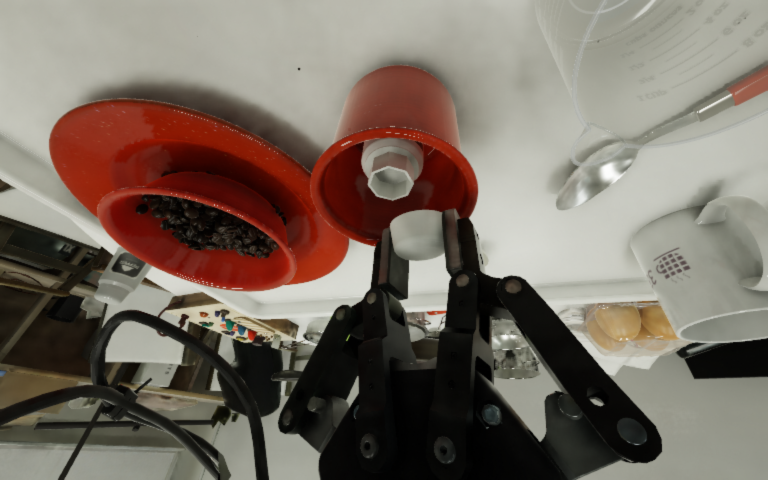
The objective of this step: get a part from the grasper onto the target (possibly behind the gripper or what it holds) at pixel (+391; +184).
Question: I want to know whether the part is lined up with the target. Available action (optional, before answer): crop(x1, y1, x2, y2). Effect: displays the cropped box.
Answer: crop(330, 100, 520, 290)
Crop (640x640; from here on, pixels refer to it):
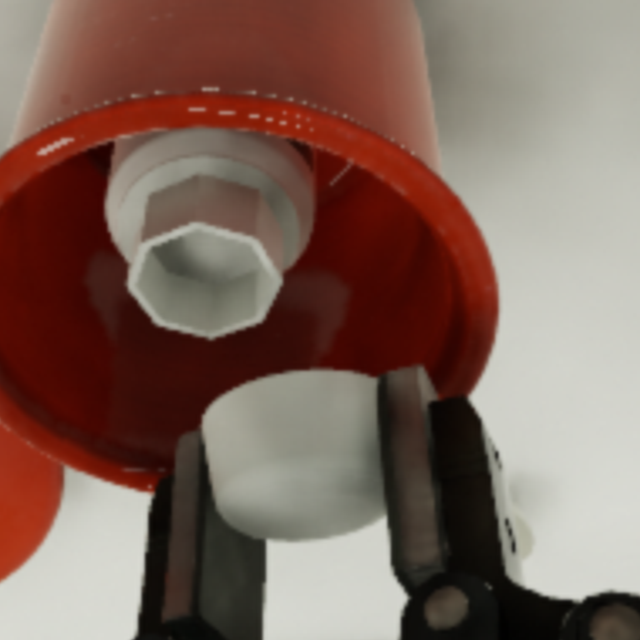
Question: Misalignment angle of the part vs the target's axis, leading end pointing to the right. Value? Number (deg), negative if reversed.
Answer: -7
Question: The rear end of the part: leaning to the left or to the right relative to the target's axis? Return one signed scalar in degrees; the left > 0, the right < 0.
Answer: -7
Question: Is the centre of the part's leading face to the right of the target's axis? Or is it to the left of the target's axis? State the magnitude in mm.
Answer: 17 mm right
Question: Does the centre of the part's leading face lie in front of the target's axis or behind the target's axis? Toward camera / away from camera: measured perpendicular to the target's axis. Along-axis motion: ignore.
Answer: behind
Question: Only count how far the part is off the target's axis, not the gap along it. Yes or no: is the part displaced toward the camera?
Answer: No
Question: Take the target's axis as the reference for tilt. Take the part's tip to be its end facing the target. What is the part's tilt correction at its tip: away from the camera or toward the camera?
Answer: The tip needs 12° away from the camera.
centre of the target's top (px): [205, 284]
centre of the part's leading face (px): [299, 419]
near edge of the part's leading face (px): [309, 370]
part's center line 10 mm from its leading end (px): [306, 475]
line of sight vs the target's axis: 43°
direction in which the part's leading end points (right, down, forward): [-0.06, -0.91, 0.40]
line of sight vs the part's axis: 64°
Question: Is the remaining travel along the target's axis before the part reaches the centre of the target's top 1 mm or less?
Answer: no
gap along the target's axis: 21 mm
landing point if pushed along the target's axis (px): [299, 326]
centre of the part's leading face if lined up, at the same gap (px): [197, 377]
